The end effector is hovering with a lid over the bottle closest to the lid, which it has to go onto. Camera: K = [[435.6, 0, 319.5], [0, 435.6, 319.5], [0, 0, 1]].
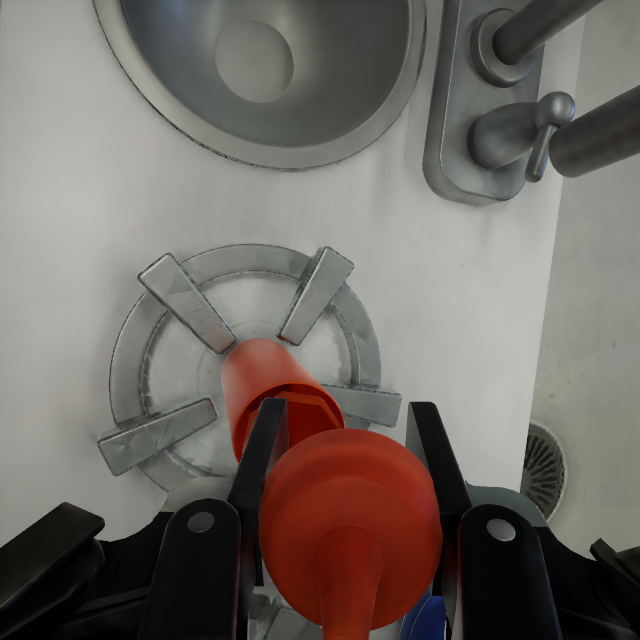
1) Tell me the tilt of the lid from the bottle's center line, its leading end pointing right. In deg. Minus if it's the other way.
20
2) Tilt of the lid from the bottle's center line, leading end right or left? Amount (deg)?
Right, 20°
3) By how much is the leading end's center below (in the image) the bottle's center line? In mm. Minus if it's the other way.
0
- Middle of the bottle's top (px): (296, 445)
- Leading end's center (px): (349, 515)
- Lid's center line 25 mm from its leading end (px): (353, 607)
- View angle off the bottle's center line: 24°
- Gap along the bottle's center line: 40 mm
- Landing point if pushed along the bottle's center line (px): (298, 446)
